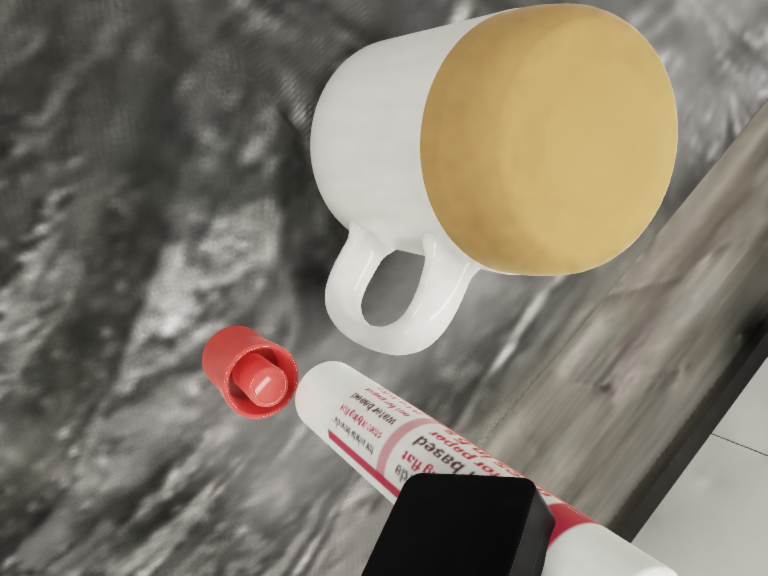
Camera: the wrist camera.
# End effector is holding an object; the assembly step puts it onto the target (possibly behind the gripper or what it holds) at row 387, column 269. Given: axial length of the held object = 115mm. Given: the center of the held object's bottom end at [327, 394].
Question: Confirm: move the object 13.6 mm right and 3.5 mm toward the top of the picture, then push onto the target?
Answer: Not yet. That move goes the wrong way. Shift the object 13.6 mm left and 3.5 mm toward the top of the picture. Then slide it straight on.

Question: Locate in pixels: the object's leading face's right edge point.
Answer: [358, 388]

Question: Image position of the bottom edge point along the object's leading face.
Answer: [327, 427]

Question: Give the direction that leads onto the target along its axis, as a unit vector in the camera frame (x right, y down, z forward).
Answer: [-0.49, -0.18, 0.86]

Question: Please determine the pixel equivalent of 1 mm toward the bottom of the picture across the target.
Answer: 4.1

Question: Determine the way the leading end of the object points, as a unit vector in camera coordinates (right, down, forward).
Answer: [-0.49, -0.18, 0.85]

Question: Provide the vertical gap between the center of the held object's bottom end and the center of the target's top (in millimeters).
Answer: 2.1 mm

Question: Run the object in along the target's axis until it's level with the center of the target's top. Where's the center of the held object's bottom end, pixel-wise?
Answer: [323, 391]
